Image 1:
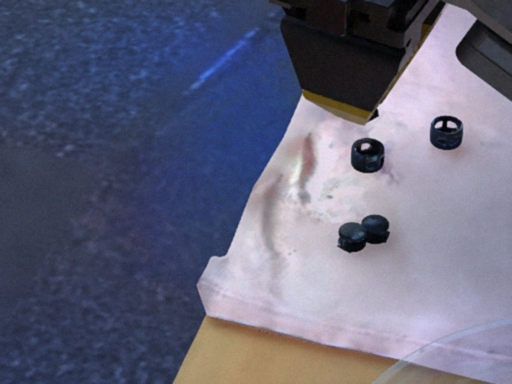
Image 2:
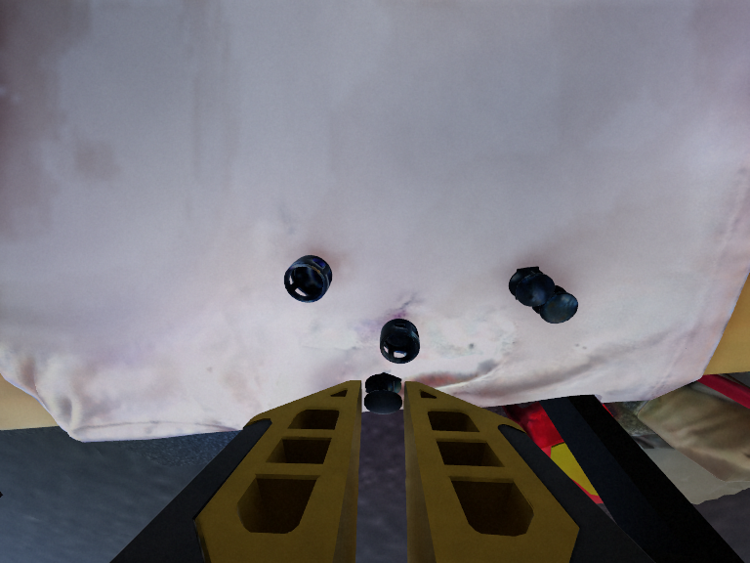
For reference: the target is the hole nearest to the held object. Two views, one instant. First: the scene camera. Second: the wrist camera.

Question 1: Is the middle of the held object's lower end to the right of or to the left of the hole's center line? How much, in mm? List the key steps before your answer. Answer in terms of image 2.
Leading end at [383, 384], hole at [399, 348]
Gap along the axis ≈ 14.0 mm
Pushed straight in, it lands at [384, 357]
Its miss has a component of 15.4 px to the left
Scale that way ≈ 2.47 px/mm
Offset = 15.4 / 2.47 = 6.2 mm
So: Left, 6.2 mm

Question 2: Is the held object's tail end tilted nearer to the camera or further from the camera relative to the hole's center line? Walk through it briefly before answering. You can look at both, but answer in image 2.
If it were straight, the held object would be seen about 45° from end-on
It's seen about 57° from end-on
Its tail end leans 57 - 45 = 12° further from the camera, so its leading end points nearer to the camera
So: Further

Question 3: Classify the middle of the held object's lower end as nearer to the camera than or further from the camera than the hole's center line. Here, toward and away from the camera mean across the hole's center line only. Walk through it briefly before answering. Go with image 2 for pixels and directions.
Image 2: leading end at [383, 384], hole at [399, 348]
Image 1: leading end at [365, 114], hole at [368, 147]
Let g be the gap along the axis, d the offset away from image 2's camera, and s the offset to the right in image 2
s ≈ -6.2 mm
In image 2 it looks 12.2 mm out along the axis: 0.62 g + 0.79 d + 0.04 s = 12.2
In image 1 it looks -2.4 mm across the axis (right is positive): -0.94 d - 0.35 s = -2.4
Solving: g = 13.9 mm, d = 4.9 mm
So: Further

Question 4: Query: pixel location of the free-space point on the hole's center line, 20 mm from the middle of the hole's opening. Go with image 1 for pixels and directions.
[370, 114]

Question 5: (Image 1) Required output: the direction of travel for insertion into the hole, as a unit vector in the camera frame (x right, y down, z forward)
[-0.01, 0.78, 0.63]

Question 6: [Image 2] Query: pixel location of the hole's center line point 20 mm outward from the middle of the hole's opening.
[401, 387]

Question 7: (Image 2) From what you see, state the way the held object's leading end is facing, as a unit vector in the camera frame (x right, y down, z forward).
[0.03, -0.58, 0.81]

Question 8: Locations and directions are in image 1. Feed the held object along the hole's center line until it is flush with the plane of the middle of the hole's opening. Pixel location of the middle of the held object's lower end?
[363, 137]
